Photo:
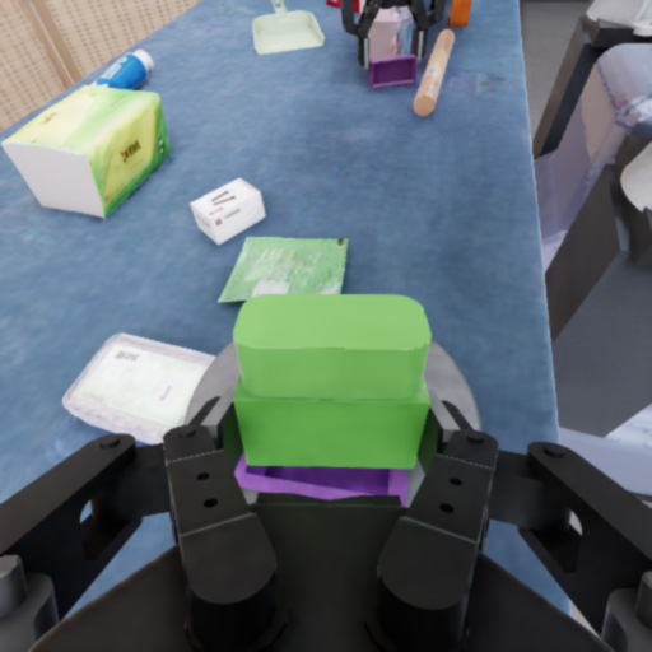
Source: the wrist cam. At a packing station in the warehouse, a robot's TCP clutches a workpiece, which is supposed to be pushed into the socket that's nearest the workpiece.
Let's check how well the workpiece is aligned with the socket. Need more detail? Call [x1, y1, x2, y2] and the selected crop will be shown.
[180, 280, 520, 620]
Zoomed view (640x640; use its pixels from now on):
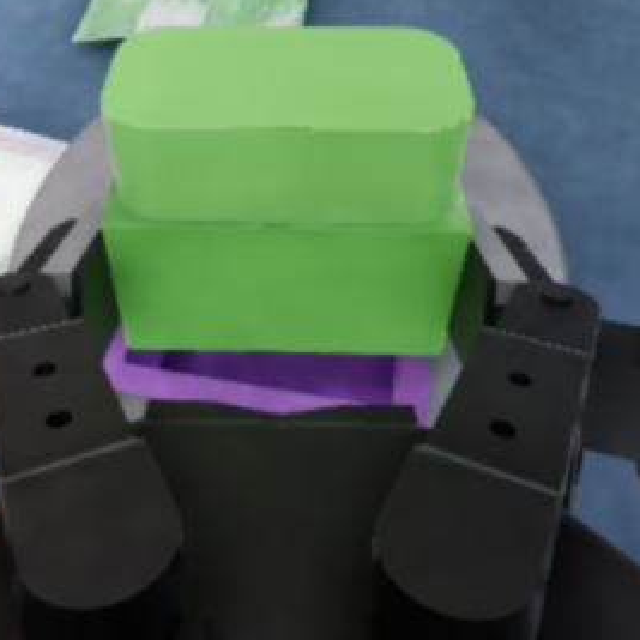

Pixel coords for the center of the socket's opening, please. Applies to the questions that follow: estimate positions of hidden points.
(280, 254)

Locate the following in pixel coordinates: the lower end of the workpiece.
(285, 231)

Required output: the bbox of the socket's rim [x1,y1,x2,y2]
[122, 134, 415, 409]

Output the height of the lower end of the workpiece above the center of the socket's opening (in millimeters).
21.7 mm

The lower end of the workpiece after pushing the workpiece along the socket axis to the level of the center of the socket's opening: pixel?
(290, 267)

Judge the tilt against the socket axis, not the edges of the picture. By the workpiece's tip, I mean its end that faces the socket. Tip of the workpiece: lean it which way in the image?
Right

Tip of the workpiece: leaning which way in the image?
Left

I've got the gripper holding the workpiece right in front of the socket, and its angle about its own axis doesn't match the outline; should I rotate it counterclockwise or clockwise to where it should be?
Rotate it 8.9° clockwise.

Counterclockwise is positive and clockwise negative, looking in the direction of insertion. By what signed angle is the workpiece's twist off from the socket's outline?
+8.9°

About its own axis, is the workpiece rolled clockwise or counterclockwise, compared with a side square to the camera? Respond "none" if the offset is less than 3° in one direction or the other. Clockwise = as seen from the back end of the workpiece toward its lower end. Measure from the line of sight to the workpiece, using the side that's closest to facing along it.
none

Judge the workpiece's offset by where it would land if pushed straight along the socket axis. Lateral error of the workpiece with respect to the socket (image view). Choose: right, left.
Right

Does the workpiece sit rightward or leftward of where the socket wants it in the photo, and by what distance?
Rightward, 2.2 mm

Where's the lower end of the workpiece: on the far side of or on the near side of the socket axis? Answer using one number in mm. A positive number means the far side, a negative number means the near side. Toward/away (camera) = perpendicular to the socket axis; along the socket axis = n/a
-4.0

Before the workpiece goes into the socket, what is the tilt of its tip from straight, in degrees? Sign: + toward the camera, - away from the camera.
+14.8°
